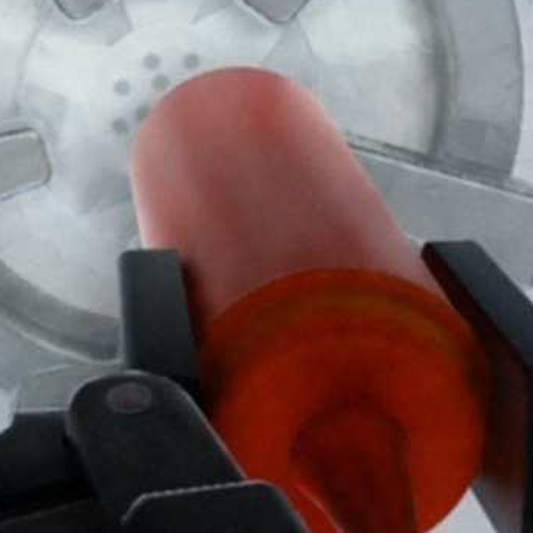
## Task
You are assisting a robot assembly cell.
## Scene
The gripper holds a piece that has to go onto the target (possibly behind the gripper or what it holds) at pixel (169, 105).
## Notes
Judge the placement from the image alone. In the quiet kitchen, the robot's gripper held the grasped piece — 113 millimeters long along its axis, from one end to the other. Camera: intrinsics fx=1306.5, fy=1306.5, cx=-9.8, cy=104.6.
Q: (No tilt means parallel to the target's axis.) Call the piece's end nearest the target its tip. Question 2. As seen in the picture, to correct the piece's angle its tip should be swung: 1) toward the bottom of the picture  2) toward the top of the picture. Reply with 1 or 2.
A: 1
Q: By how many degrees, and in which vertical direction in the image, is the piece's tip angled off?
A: 6° up
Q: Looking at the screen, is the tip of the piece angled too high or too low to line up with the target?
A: Too high
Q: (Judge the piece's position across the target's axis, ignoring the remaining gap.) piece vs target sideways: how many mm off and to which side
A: 10 mm, right
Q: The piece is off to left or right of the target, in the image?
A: Right
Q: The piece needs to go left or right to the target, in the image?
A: Left
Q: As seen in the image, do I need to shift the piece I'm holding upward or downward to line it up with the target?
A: upward
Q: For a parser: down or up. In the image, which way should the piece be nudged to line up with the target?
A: up
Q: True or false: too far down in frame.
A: True
